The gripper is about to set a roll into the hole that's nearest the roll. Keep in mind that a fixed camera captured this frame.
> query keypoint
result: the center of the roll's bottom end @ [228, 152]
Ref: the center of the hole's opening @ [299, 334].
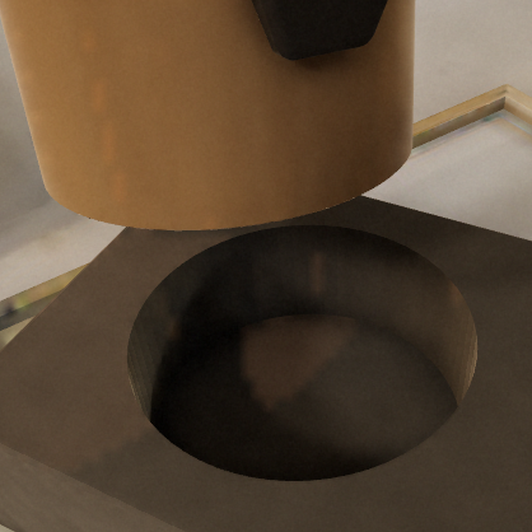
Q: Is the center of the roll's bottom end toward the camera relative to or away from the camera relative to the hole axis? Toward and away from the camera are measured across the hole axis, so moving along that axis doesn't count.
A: away
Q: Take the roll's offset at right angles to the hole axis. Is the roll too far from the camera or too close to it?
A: Too far from the camera, by 19.9 mm.
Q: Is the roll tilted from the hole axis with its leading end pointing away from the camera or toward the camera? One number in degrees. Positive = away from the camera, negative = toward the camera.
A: -12.8
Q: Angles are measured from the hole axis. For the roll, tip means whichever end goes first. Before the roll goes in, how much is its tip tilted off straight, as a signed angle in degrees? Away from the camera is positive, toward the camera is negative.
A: -12.8°
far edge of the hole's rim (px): [285, 226]
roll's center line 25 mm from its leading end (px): [211, 10]
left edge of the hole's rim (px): [127, 352]
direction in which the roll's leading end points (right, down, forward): [0.08, 0.81, 0.58]
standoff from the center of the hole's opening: 30.4 mm
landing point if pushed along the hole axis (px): [244, 273]
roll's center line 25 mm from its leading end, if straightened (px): [211, 22]
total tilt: 12.8°
